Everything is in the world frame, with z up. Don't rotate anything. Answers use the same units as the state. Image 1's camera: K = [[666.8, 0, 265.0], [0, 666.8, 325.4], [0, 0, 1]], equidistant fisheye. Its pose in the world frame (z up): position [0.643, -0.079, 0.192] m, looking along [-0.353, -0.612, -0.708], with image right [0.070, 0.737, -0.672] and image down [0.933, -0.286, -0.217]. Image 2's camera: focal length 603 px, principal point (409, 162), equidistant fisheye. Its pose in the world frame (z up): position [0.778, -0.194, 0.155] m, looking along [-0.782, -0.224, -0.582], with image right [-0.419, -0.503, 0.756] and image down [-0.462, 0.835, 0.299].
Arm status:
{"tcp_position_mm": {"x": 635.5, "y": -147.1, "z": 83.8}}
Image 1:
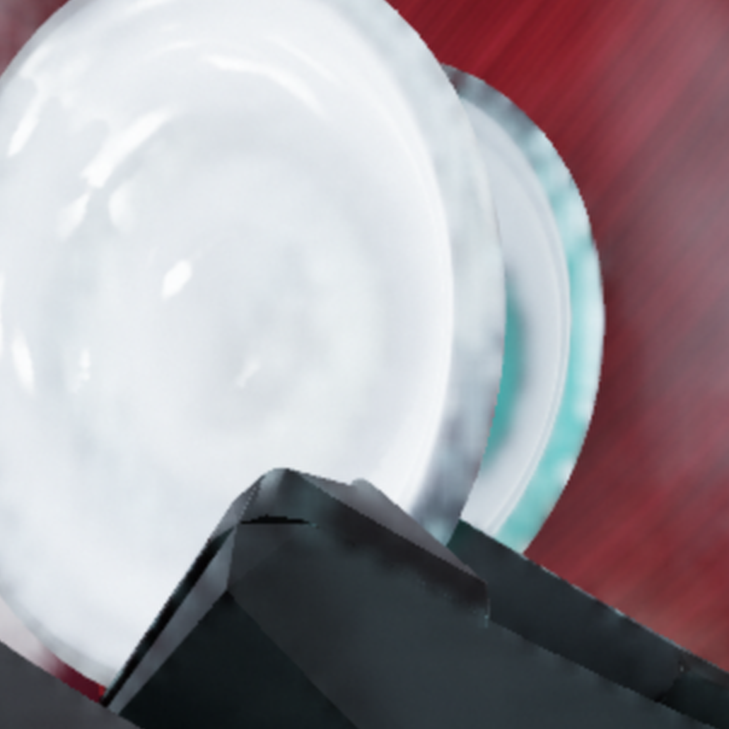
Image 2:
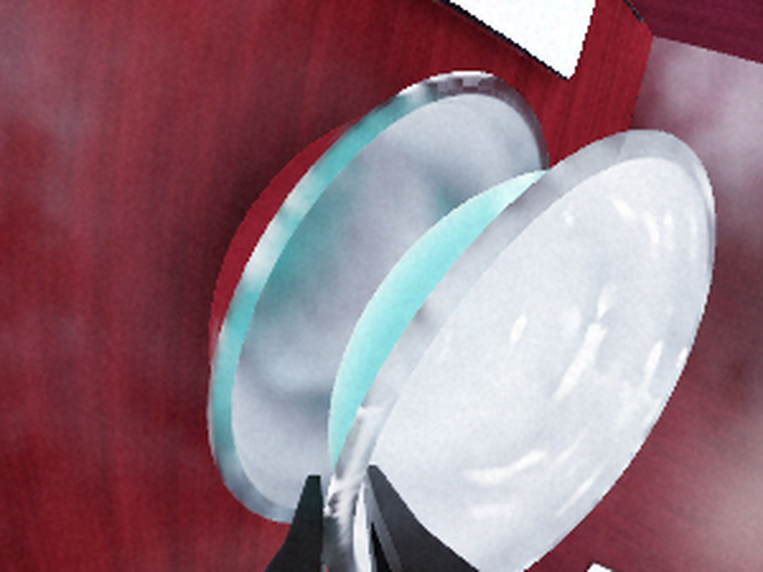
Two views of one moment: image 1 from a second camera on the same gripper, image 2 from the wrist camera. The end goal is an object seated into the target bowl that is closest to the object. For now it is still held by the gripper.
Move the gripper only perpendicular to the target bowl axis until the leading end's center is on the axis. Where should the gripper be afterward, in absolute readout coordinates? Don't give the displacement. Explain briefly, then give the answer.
Now at {"x": 635.5, "y": -147.1, "z": 83.8}
Move by {"x": -0.6, "y": 1.9, "z": 0.0}
x: 635.5 - 0.6 = 634.9
y: -147.1 + 1.9 = -145.2
z: 83.8 + 0.0 = 83.8
So: {"x": 634.9, "y": -145.2, "z": 83.8}
